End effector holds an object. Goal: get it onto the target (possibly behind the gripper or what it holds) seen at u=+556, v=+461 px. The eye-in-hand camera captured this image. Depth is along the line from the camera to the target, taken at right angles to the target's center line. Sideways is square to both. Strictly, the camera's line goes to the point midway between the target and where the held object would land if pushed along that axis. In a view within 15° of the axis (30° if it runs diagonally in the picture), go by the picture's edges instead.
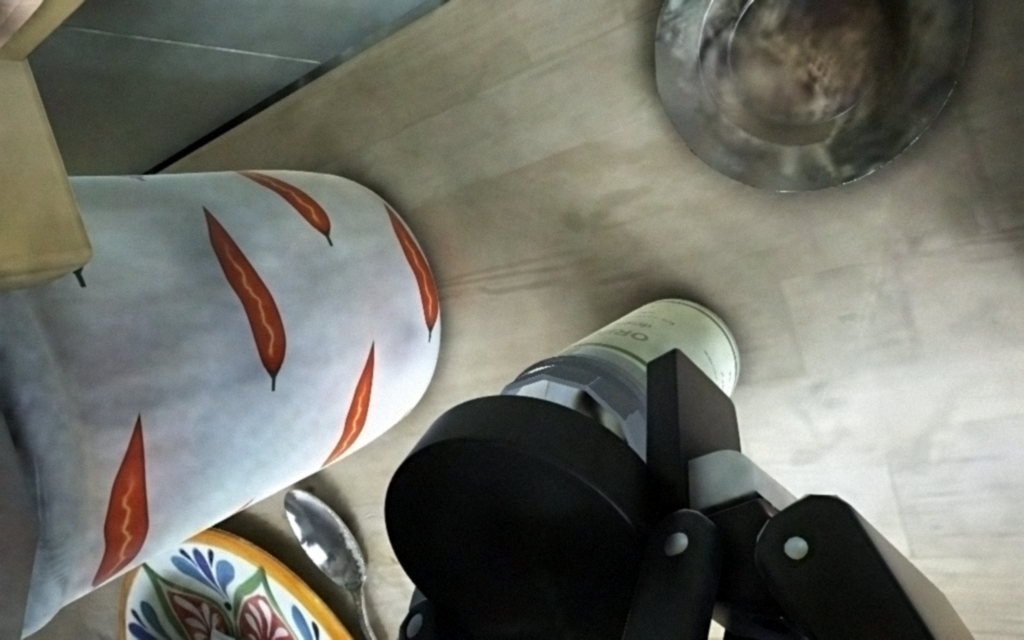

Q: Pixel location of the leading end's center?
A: (537, 507)
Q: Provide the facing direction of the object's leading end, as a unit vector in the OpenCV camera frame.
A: [0.36, -0.45, 0.82]
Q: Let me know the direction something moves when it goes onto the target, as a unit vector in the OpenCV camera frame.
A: [0.50, -0.21, 0.84]
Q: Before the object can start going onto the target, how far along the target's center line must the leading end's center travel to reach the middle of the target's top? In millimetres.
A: 36.4 mm
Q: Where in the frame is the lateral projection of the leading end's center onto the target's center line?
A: (476, 530)
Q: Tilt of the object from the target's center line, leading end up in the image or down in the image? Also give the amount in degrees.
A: up, 15°
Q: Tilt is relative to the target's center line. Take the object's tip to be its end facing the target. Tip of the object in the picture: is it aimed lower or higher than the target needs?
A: higher
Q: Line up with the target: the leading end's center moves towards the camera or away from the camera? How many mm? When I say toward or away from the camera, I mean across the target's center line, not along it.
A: away, 15.7 mm
